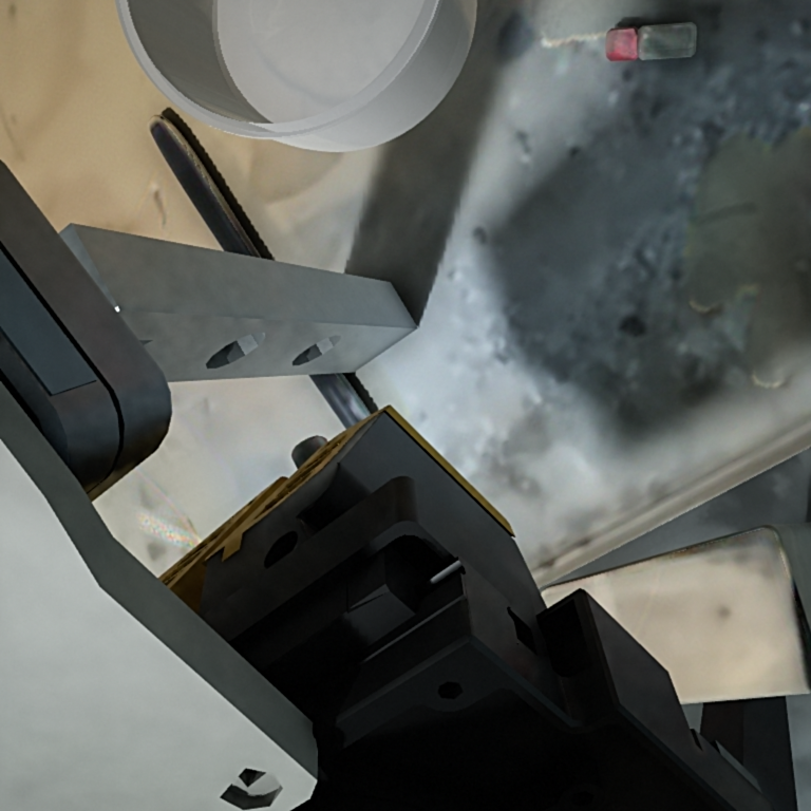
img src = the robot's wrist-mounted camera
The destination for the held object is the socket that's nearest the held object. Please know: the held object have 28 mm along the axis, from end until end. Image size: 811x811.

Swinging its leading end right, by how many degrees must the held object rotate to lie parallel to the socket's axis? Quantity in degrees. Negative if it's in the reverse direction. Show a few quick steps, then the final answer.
Leading end at (306, 444)
10 mm back along its center line: (328, 485)
If it were straight, that would be at (330, 485)
The difference has a component of 1.5 px left
At about 4.89 px/mm, that's 1.5 / 4.89 = 0.3 mm
Its tail end leans asin(0.3 / 10) = 2° that way, so its leading end points right
So: -2

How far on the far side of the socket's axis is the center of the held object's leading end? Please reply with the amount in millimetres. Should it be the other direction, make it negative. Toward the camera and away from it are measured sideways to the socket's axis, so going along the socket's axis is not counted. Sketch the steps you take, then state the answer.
Leading end at (306, 444), socket at (235, 350)
Gap along the axis ≈ 25.0 mm
Pushed straight in, it lands at (248, 343)
Its miss has a component of 0.6 px closer to the camera
Scale that way ≈ 1.27 px/mm
Offset = 0.6 / 1.27 = 0.5 mm
So: -0.5

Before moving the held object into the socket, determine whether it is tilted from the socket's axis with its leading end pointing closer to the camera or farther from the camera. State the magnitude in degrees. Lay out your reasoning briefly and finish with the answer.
Leading end at (306, 444)
10 mm back along its center line: (328, 485)
If it were straight, that would be at (330, 485)
The difference has a component of 1.0 px closer to the camera
At about 0.5 px/mm, that's 1.0 / 0.5 = 2.0 mm
Its tail end leans asin(2.0 / 10) = 12° that way, so its leading end points farther from the camera
So: Farther, 12 degrees

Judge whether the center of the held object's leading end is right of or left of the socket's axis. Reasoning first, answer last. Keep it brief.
Leading end at (306, 444), socket at (235, 350)
Gap along the axis ≈ 25.0 mm
Pushed straight in, it lands at (248, 343)
Its miss has a component of 14.4 px right
Scale that way ≈ 4.76 px/mm
Offset = 14.4 / 4.76 = 3.0 mm
So: Right

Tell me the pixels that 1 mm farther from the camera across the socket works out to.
1.3
